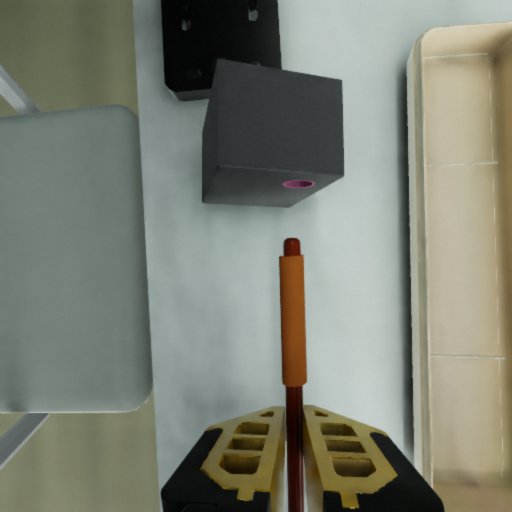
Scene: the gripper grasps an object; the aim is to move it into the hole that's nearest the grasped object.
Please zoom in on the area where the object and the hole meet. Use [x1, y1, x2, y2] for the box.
[170, 120, 380, 330]
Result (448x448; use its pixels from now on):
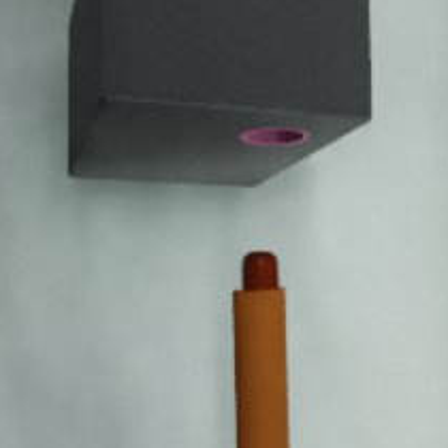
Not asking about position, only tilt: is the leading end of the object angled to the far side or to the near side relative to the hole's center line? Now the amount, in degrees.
3° to the near side
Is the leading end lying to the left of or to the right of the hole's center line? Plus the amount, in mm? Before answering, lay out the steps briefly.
Leading end at x=259, y=251, hole at x=274, y=137
Gap along the axis ≈ 23.4 mm
Pushed straight in, it lands at x=258, y=132
Its miss has a component of 16.2 px left
Scale that way ≈ 5.08 px/mm
Offset = 16.2 / 5.08 = 3.2 mm
So: 3.2 mm left
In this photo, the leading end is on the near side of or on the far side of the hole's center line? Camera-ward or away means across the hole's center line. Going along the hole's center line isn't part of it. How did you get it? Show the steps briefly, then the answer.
Leading end at x=259, y=251, hole at x=274, y=137
Gap along the axis ≈ 23.4 mm
Pushed straight in, it lands at x=258, y=132
Its miss has a component of 5.3 px to the near side
Scale that way ≈ 1.44 px/mm
Offset = 5.3 / 1.44 = 3.7 mm
So: Near side
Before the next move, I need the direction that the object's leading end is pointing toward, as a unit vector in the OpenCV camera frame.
[-0.02, -1.00, 0.00]
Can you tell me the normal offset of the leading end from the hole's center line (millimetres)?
4.9
